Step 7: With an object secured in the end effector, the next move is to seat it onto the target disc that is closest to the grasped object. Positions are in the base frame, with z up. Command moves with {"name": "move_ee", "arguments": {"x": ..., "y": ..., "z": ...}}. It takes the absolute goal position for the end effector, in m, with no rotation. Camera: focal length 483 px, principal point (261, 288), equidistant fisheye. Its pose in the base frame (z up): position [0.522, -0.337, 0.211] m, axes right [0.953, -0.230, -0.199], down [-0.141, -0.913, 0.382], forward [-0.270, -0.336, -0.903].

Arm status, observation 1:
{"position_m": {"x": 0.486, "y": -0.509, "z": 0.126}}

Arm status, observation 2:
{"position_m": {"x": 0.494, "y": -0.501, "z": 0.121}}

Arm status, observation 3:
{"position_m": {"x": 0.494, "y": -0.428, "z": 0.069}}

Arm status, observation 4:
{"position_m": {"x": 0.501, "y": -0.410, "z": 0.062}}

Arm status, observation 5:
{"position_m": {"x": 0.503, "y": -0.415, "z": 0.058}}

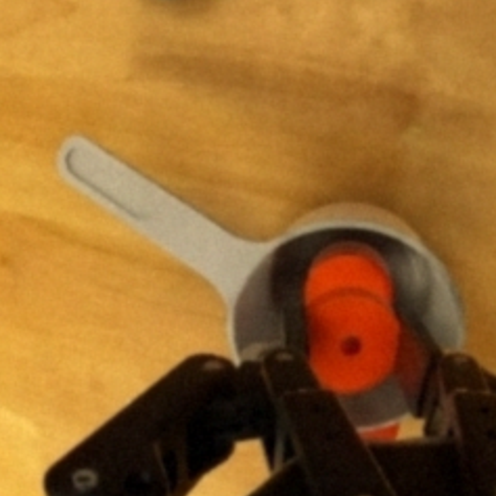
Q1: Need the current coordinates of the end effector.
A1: {"x": 0.503, "y": -0.415, "z": 0.058}
